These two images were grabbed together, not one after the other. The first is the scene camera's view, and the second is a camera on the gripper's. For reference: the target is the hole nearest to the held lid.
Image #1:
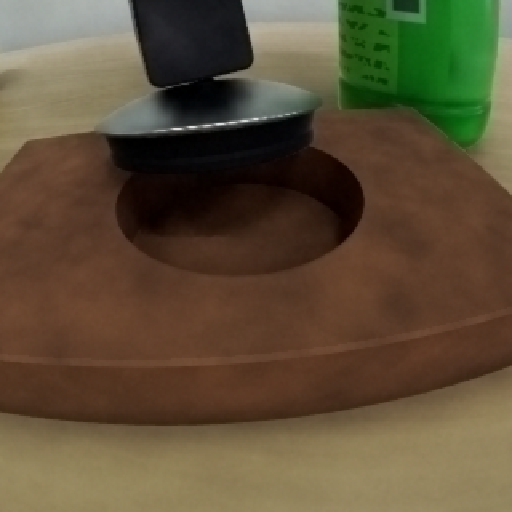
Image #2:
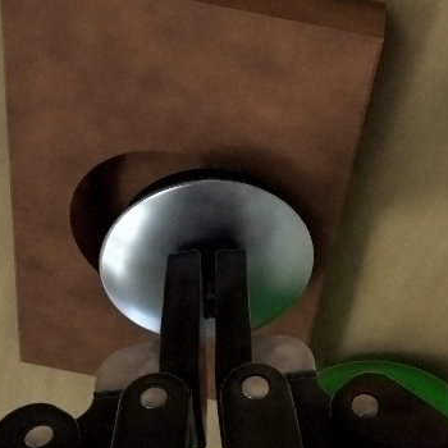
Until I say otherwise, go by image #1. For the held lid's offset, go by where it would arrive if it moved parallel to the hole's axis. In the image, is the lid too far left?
Yes
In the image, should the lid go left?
No
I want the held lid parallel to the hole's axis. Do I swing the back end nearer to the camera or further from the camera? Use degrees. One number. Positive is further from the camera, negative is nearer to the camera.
-13
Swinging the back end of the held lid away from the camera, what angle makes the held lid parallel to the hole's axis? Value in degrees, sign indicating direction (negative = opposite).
-13
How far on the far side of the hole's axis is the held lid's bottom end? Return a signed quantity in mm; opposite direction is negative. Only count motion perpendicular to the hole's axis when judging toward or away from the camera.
11
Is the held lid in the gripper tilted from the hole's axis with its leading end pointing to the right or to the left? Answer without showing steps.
right
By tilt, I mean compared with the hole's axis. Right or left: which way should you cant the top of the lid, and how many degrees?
Right, 2 degrees
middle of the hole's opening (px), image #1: (239, 188)
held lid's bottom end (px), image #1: (212, 144)
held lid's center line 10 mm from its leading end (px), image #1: (206, 101)
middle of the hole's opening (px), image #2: (169, 234)
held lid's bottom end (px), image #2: (208, 242)
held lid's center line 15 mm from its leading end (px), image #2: (209, 285)
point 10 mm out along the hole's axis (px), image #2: (158, 260)
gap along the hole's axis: 5 mm
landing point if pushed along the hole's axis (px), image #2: (212, 228)
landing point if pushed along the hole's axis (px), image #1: (214, 165)
